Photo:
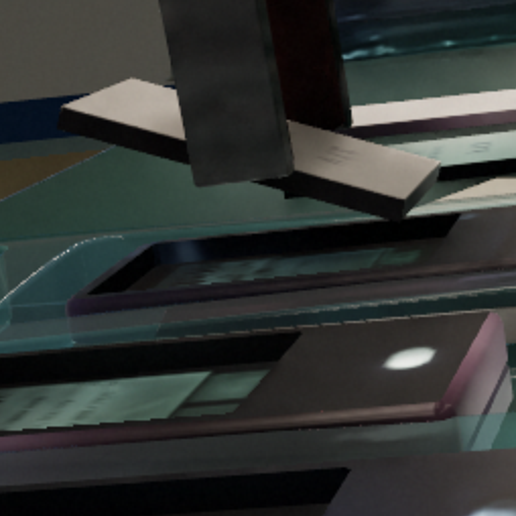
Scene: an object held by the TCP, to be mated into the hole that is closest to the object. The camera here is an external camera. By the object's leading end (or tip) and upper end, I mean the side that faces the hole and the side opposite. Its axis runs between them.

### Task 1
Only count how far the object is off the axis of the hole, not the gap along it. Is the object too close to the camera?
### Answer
Yes.
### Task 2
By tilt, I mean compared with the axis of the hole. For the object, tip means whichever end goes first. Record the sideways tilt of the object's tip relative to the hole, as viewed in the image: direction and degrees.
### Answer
Left, 21°
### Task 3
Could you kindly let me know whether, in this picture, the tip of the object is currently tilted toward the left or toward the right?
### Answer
The tip is tilted toward the left.
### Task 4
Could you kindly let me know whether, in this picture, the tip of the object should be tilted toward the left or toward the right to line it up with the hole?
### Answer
The tip should be tilted toward the right.
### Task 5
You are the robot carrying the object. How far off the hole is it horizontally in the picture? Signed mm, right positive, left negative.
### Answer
-2.1 mm
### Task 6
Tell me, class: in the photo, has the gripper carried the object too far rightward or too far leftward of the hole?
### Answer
It has carried it too far leftward.
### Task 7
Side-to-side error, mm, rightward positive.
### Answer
-2.1 mm
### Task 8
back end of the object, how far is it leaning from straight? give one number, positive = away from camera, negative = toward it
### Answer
-5°
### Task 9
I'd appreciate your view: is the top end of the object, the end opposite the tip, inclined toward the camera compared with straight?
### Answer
Yes
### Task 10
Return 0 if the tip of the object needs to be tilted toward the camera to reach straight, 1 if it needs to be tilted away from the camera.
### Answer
0
